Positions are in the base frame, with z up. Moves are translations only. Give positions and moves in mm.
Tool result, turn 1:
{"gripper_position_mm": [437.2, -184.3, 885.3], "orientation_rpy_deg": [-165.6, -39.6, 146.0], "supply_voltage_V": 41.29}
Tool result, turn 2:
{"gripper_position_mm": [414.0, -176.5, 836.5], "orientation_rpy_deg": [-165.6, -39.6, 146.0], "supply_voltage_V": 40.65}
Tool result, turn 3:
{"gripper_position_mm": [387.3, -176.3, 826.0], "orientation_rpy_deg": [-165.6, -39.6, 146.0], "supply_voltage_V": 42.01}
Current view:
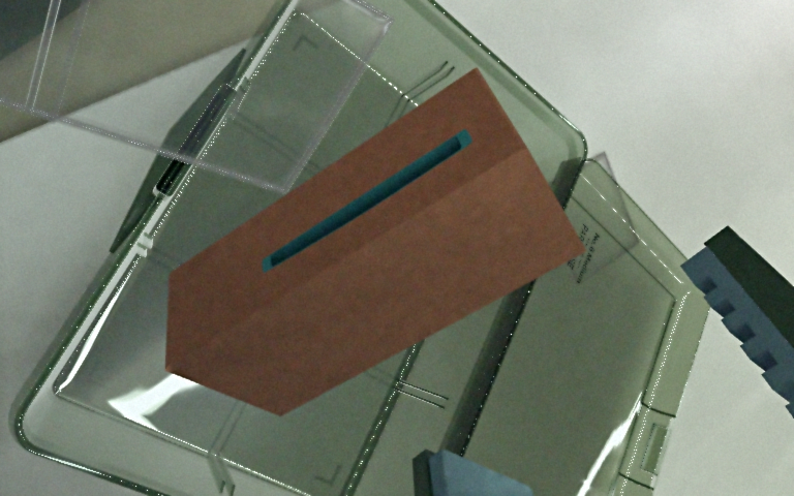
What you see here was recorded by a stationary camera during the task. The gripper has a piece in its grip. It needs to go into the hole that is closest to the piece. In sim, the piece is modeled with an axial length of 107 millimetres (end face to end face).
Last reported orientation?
[-165.6, -39.6, 146.0]

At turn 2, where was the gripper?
[414.0, -176.5, 836.5]
